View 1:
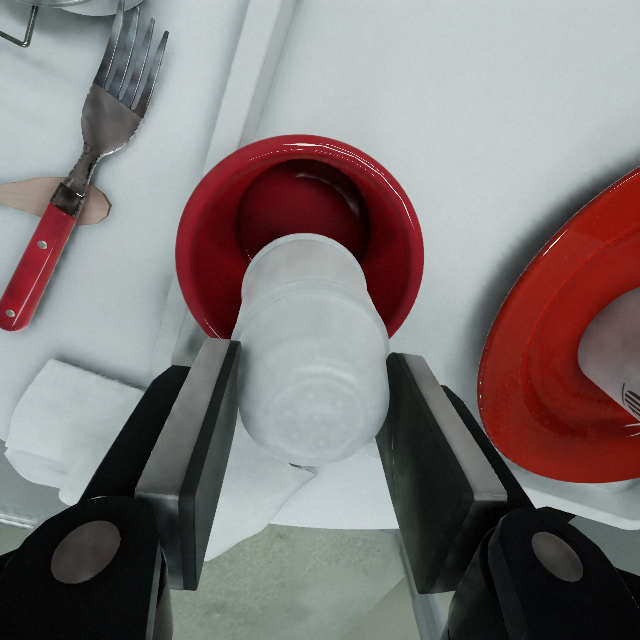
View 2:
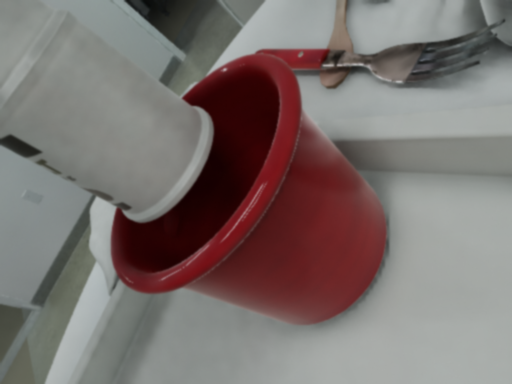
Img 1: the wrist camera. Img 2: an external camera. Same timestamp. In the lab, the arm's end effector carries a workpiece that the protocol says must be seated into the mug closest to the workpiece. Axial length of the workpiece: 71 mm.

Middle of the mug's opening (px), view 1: (300, 274)
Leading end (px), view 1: (304, 295)
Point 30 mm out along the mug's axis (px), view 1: (301, 308)
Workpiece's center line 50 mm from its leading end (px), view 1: (311, 363)
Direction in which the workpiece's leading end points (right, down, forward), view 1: [-0.07, -0.39, 0.92]
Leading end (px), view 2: (167, 163)
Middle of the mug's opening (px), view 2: (187, 157)
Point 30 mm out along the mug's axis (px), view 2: (106, 105)
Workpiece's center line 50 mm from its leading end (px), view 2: (12, 64)
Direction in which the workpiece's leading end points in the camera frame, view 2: [0.61, 0.45, 0.66]
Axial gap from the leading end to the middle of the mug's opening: 3.0 mm
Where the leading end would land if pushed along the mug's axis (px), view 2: (174, 167)
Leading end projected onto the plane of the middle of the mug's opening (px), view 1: (304, 292)
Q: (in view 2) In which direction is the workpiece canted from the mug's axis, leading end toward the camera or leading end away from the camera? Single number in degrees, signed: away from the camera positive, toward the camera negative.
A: +4
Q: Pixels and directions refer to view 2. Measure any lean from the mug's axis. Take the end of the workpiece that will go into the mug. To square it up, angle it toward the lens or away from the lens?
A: Toward the lens
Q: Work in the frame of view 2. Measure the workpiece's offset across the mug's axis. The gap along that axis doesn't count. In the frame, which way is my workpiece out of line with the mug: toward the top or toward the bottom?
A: bottom
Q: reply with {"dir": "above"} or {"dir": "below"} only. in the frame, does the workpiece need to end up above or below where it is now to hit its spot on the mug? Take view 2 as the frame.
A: {"dir": "above"}
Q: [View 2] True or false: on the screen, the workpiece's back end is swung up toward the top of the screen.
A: True
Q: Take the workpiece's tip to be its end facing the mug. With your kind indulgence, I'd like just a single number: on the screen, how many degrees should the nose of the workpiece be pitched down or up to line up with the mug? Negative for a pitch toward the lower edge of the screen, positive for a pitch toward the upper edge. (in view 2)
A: +2°
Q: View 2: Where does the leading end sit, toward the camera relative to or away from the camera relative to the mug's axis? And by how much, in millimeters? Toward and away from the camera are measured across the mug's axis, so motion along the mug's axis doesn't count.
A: Away, 5.0 mm
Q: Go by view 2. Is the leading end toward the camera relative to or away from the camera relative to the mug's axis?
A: Away
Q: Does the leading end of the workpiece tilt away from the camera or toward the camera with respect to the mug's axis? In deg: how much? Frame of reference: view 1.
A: Away, 4°
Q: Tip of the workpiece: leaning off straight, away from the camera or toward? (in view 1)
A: Away
